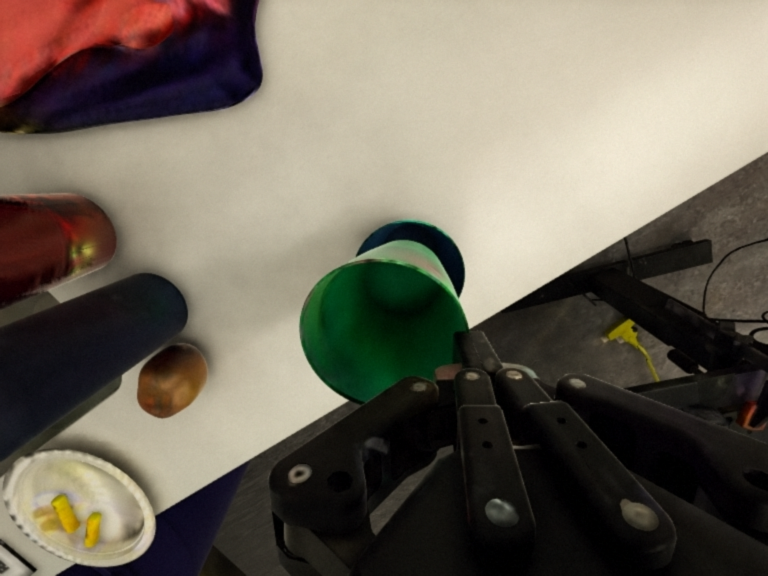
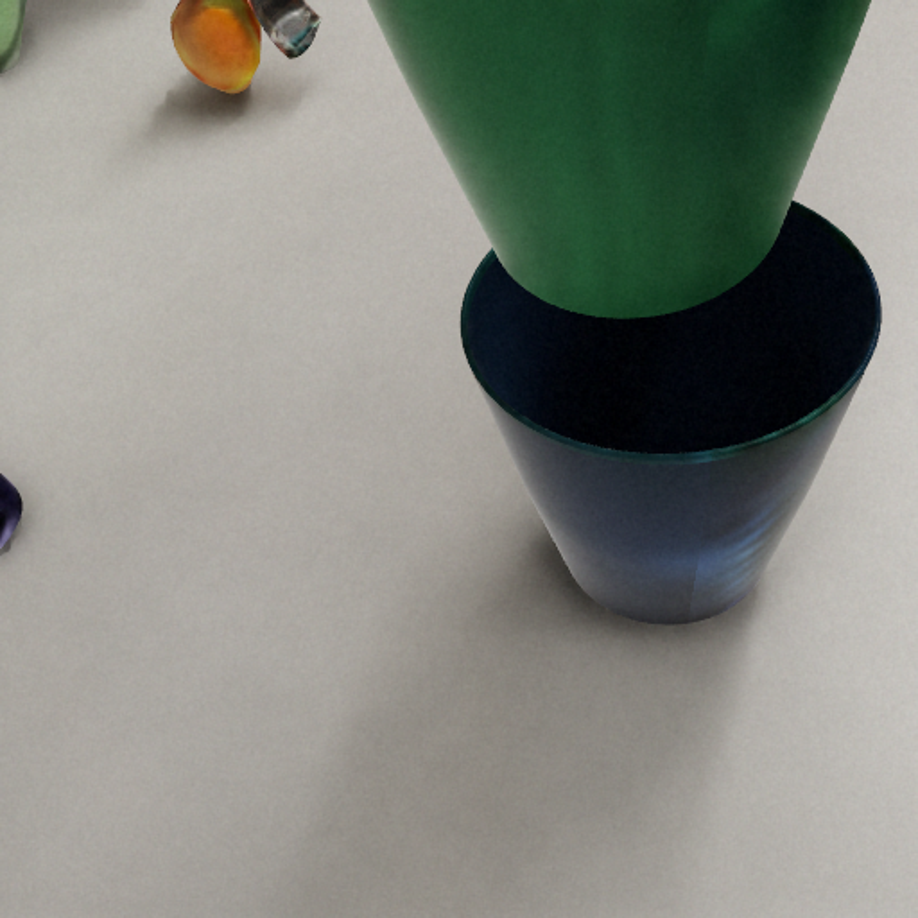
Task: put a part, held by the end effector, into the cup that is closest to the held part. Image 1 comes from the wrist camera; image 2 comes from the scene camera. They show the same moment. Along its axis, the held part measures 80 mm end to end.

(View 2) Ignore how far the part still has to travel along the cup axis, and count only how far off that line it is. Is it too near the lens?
No
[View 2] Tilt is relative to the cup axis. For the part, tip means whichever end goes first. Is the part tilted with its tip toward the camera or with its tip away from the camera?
It's tilted 7° with its tip away from the camera.
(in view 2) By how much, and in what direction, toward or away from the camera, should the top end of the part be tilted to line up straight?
7° away from the camera
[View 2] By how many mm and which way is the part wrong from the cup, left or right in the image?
5.4 mm left
